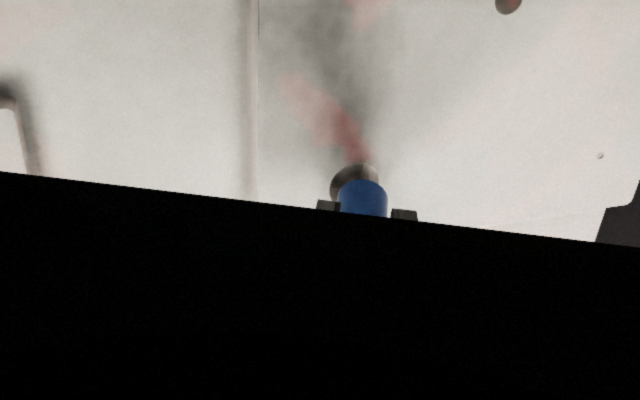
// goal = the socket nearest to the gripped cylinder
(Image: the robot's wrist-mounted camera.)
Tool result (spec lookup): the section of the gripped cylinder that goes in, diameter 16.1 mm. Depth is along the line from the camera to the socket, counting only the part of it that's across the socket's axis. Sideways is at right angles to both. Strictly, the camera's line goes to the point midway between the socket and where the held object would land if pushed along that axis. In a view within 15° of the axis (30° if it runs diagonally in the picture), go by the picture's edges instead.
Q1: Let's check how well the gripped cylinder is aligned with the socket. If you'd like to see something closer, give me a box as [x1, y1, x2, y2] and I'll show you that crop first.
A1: [310, 130, 410, 230]
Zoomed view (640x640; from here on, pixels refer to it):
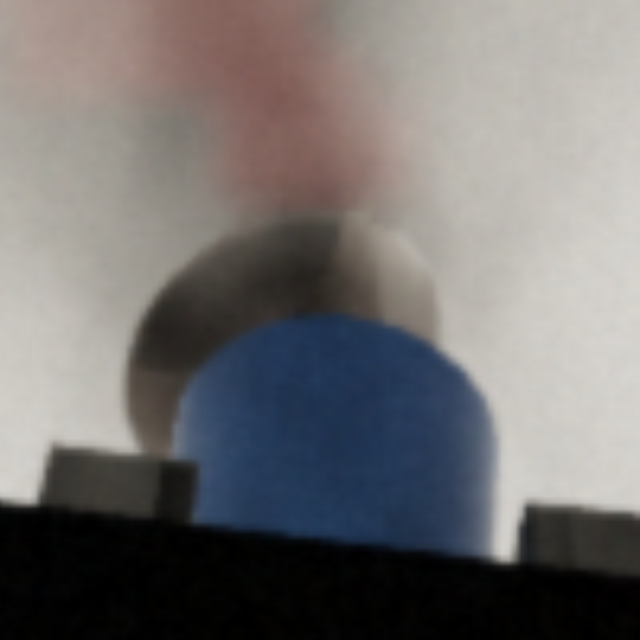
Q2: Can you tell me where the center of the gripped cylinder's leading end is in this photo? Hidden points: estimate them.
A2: [337, 437]
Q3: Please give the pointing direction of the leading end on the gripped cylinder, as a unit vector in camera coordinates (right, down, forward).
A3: [0.11, -0.64, 0.76]
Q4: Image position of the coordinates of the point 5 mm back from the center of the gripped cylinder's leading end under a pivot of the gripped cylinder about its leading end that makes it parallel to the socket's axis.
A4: [374, 490]
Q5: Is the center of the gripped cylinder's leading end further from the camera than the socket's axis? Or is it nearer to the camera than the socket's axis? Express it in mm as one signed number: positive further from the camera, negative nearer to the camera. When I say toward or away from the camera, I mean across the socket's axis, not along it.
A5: 0
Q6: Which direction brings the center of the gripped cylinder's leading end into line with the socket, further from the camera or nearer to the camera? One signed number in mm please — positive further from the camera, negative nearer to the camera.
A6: 0
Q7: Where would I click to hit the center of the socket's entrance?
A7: [285, 360]
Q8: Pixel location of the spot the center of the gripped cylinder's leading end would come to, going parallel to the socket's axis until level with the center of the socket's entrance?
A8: [288, 366]
